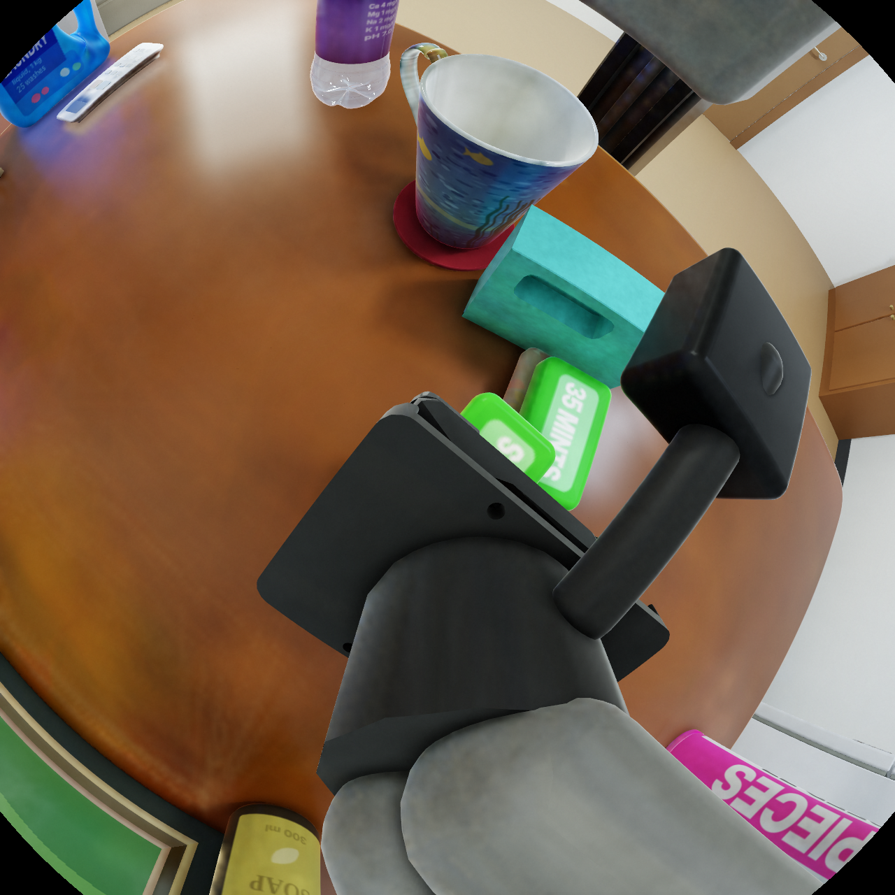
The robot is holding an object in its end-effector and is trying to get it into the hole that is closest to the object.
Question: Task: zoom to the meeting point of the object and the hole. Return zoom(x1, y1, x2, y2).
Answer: zoom(440, 220, 760, 540)
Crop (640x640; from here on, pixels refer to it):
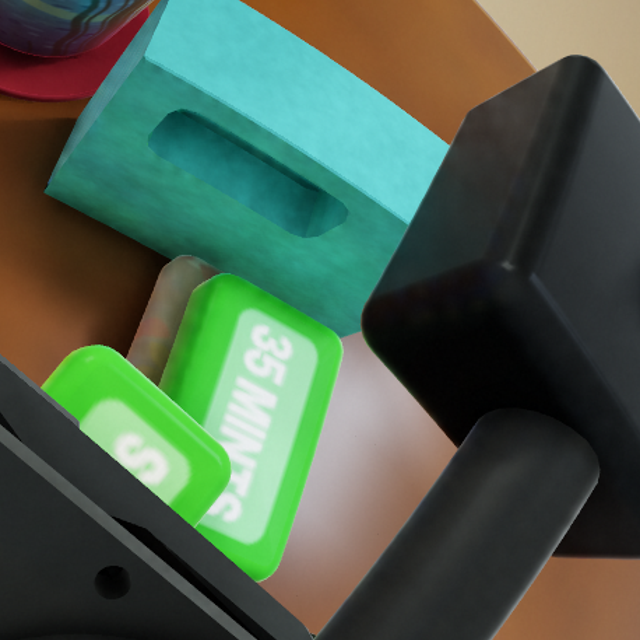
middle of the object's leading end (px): (165, 399)
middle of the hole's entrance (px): (248, 177)
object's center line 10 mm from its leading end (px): (139, 431)
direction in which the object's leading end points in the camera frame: [0.64, -0.77, -0.01]
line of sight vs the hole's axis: 56 degrees
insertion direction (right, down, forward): [0.38, -0.91, 0.16]
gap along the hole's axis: 60.7 mm
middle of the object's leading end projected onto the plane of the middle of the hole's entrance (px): (238, 197)
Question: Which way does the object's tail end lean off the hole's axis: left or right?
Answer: left
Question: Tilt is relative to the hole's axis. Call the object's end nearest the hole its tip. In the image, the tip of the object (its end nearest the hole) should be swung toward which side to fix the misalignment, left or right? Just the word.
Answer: left
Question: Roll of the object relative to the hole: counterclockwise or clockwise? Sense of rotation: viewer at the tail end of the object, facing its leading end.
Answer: counterclockwise
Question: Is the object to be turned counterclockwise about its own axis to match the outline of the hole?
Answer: no
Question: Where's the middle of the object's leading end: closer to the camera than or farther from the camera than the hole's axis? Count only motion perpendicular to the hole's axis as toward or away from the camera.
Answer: farther
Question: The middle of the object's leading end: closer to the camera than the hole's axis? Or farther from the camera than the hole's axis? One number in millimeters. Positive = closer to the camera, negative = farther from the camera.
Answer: -11.0
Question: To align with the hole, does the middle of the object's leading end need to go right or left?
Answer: right
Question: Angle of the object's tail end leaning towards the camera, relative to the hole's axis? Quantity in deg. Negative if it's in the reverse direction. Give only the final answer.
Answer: -7
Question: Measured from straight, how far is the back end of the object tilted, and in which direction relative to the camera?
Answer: 7°, away from the camera
